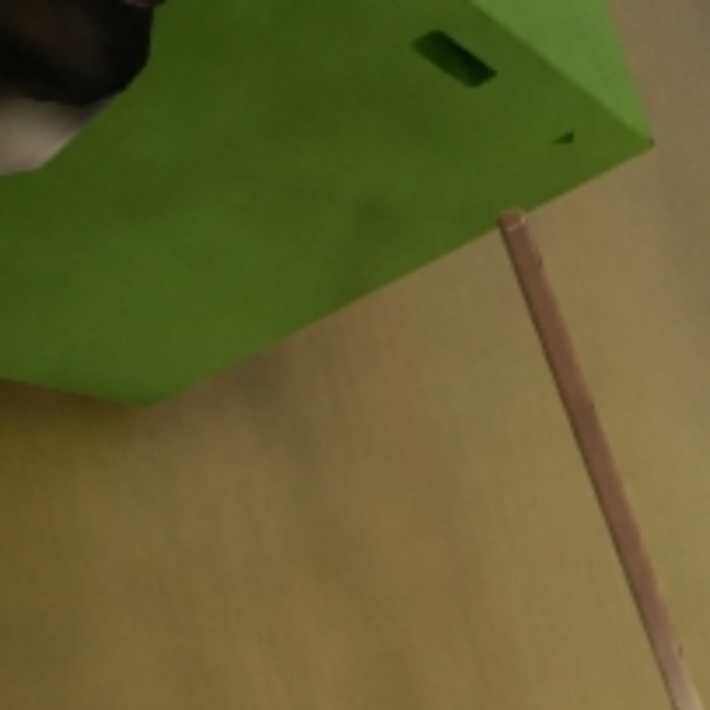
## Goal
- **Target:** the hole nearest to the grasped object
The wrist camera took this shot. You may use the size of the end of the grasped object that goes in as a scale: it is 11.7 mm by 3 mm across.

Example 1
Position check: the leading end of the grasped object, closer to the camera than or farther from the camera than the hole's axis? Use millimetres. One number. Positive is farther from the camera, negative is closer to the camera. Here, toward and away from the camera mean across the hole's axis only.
3

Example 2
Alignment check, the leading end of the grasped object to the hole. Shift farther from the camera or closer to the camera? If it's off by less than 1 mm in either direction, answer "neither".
Closer

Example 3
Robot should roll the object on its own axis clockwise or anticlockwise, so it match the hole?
anticlockwise

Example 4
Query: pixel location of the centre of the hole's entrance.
(454, 60)

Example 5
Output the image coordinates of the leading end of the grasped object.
(512, 223)

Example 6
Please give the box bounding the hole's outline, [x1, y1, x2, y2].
[410, 30, 496, 88]

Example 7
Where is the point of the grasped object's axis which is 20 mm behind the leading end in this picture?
(581, 414)

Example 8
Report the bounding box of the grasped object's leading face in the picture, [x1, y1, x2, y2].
[490, 198, 532, 247]

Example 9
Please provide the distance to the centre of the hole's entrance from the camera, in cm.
18.4 cm

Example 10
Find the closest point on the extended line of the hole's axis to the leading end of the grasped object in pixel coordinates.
(509, 210)

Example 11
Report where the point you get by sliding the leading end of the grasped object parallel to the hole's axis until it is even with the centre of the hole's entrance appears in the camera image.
(459, 77)
